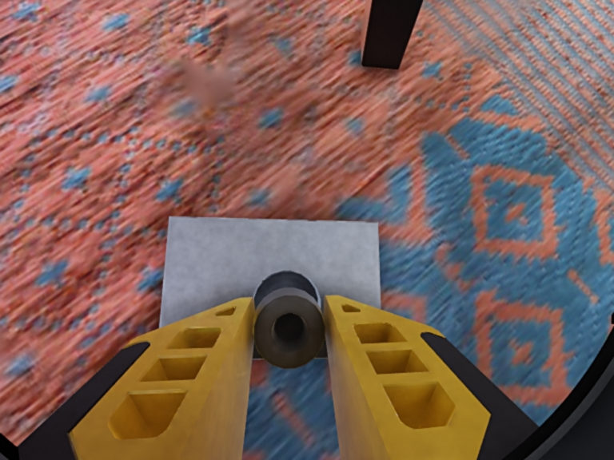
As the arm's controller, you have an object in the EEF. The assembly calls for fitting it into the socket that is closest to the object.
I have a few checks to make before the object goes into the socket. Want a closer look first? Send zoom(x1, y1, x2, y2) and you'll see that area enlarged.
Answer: zoom(190, 260, 370, 440)
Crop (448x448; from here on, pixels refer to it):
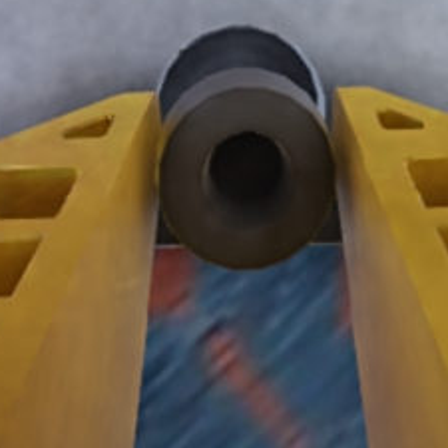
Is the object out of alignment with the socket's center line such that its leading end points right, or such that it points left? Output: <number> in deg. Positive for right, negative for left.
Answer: -1
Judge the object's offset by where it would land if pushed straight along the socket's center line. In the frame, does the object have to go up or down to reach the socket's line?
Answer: It has to go up in the frame.
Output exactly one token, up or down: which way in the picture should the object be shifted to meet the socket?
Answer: up
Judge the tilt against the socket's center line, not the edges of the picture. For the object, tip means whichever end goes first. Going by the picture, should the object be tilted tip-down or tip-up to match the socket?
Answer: tip-down
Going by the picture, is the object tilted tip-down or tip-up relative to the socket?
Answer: tip-up
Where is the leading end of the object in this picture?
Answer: [244, 154]
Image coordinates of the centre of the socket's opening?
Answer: [240, 112]
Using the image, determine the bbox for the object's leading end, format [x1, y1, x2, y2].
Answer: [156, 67, 329, 244]
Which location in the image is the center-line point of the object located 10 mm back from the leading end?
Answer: [247, 172]
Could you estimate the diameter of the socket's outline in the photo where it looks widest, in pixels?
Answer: 179 px
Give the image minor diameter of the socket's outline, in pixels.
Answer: 171 px
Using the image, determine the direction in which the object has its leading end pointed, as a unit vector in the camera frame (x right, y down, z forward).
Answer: [-0.11, 0.09, 0.99]
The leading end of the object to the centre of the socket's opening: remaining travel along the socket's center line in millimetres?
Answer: Hard to tell when looking along the axis: about 0 to 12 mm. A look from the side would help.
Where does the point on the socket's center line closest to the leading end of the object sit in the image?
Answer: [240, 114]
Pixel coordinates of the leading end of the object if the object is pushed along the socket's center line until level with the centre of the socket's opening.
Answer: [243, 151]
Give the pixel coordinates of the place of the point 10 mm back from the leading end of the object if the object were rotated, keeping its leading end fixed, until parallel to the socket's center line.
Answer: [246, 166]
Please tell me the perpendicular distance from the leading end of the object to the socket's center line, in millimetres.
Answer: 6 mm
